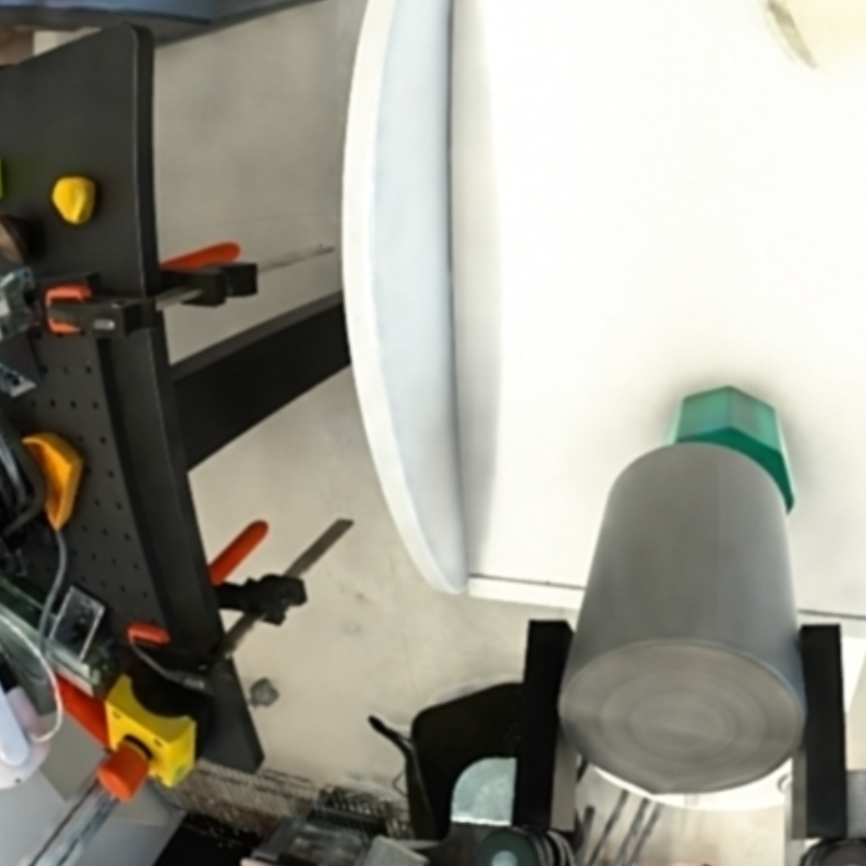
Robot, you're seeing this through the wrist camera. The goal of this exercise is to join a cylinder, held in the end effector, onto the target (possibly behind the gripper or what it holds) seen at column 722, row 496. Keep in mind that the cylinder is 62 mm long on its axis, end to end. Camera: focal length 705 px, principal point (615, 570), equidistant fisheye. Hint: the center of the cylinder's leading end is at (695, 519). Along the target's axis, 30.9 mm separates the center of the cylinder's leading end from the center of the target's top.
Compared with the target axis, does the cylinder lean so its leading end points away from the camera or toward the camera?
toward

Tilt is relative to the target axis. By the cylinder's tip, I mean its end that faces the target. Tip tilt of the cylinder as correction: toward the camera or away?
As correction, the tip should be tilted 8° away from the camera.

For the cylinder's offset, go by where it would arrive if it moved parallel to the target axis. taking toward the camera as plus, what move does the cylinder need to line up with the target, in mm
-8 mm

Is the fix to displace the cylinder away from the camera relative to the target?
Yes

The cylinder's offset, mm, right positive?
-7 mm

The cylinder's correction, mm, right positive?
7 mm
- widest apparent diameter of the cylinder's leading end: 181 px
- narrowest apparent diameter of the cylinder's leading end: 147 px
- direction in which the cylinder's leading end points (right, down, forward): [0.12, -0.64, 0.76]
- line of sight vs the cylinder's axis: 35°
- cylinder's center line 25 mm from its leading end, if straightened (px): (689, 575)
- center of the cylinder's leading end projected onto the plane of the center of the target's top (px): (700, 467)
